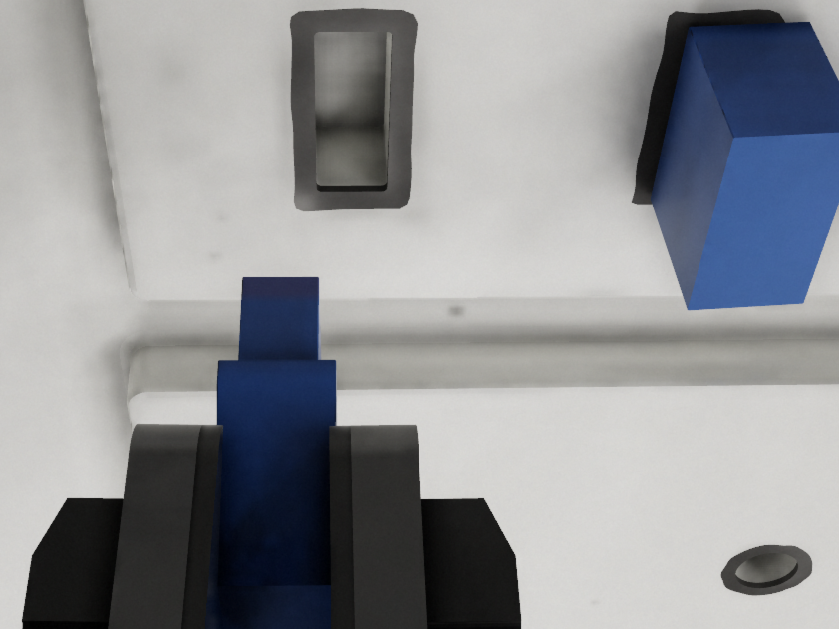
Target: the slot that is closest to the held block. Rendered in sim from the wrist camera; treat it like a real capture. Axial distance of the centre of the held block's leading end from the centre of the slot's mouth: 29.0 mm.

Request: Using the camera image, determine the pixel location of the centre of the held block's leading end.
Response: (284, 348)

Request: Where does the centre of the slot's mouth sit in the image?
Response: (352, 116)

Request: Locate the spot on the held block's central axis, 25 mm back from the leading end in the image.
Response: (278, 598)

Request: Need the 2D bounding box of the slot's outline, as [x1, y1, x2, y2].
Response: [312, 30, 393, 192]

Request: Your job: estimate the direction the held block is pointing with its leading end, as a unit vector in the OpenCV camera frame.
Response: [-0.01, -0.82, 0.57]

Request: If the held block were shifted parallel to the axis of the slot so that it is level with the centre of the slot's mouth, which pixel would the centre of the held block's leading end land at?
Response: (286, 137)

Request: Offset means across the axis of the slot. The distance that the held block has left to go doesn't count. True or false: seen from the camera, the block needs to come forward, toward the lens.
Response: True

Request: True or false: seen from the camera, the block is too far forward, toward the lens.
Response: False

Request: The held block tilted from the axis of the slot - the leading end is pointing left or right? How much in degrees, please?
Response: Right, 1°

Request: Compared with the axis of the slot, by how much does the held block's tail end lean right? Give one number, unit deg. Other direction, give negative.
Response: -1

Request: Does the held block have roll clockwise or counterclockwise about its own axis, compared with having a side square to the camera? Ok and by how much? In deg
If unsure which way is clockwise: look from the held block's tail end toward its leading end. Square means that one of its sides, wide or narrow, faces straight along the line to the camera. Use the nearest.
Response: Counterclockwise, 3°

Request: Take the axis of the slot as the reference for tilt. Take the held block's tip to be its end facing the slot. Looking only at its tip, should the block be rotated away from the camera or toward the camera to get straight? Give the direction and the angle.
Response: Away from the camera, 4°
